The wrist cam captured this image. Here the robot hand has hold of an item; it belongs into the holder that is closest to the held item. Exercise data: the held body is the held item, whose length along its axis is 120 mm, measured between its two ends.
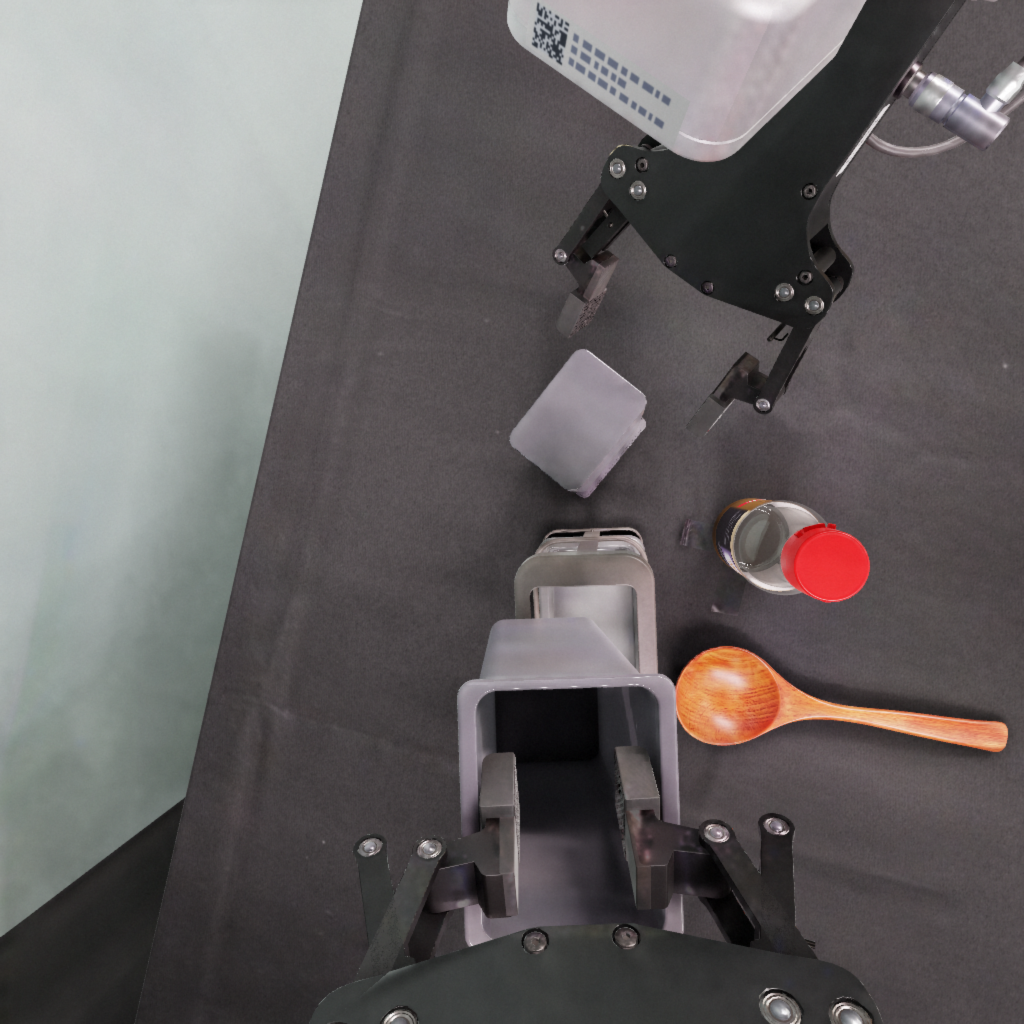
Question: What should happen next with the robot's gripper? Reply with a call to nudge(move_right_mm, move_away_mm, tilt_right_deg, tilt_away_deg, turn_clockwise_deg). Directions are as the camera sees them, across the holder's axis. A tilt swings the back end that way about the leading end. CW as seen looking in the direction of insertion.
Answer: nudge(12.6, -11.7, -7, 5, 0)
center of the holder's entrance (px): (585, 658)
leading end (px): (545, 690)
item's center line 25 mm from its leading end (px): (549, 706)
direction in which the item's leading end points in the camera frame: [0.00, 0.01, 1.00]
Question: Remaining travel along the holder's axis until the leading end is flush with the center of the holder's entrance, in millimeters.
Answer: Hard to tell when looking along the axis: roughly 2 to 34 mm. A side view would help.
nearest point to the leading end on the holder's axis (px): (583, 670)
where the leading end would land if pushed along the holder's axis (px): (550, 676)
